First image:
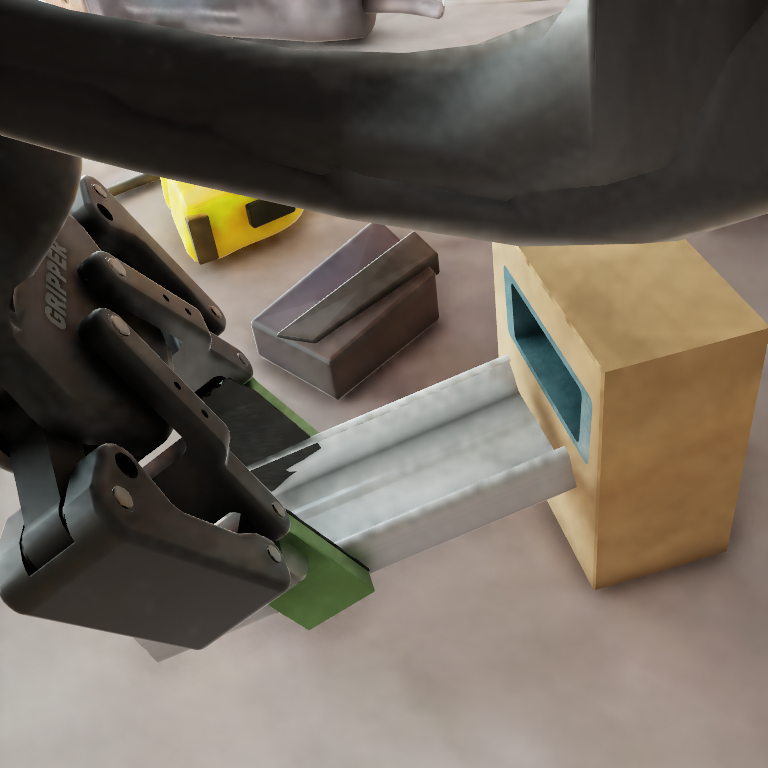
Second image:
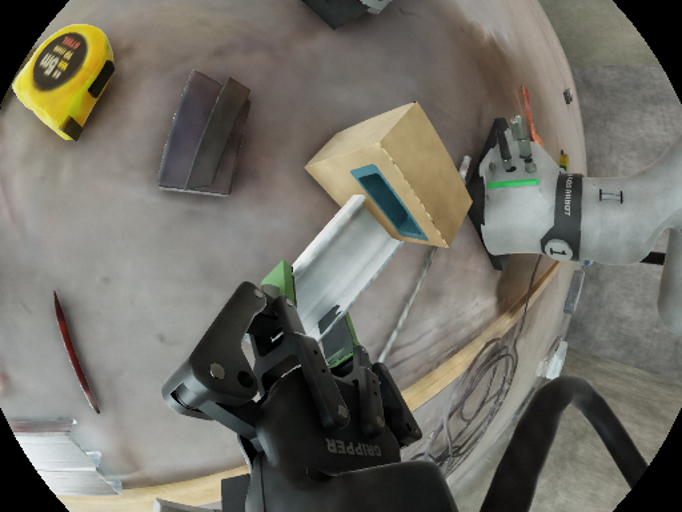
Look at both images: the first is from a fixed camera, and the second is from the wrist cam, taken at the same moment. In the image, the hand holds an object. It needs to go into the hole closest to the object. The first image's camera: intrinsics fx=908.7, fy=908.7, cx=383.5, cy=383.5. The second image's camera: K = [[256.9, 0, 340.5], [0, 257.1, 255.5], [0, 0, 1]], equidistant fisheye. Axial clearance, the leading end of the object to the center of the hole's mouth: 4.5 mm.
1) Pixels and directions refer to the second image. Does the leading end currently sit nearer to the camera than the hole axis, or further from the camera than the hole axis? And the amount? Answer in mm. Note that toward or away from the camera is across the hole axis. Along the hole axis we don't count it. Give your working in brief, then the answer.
The second image: leading end at (379, 219), hole at (390, 205)
The first image: leading end at (540, 418), hole at (544, 360)
Let g be the gap along the axis, d the offset away from the second image's camera, and s the offset to the right in the second image
s ≈ -1.0 mm
In the second image it looks 11.8 mm out along the axis: 0.88 g + 0.47 d = 11.8
In the first image it looks 16.2 mm across the axis (down is positive): 0.99 d + 0.16 s = 16.2
Solving: g = 4.6 mm, d = 16.5 mm
So: further, 16.5 mm
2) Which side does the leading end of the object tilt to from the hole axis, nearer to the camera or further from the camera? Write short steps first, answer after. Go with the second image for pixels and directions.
If it were straight, the object would be seen about 65° from end-on
It's seen about 74° from end-on
Its rear end leans 74 - 65 = 9° further from the camera, so its leading end points nearer to the camera
So: nearer
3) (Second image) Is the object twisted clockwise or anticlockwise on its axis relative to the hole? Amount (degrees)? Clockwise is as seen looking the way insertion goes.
anticlockwise, 3°
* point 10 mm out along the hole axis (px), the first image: (511, 369)
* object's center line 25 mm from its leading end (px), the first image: (462, 451)
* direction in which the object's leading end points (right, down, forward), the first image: [0.92, -0.39, -0.01]
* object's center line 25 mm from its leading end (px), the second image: (356, 246)
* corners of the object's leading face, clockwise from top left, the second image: (352, 193), (363, 194), (405, 243), (392, 239)
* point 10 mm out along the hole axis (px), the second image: (382, 217)
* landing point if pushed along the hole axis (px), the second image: (383, 214)
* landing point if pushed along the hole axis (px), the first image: (555, 414)
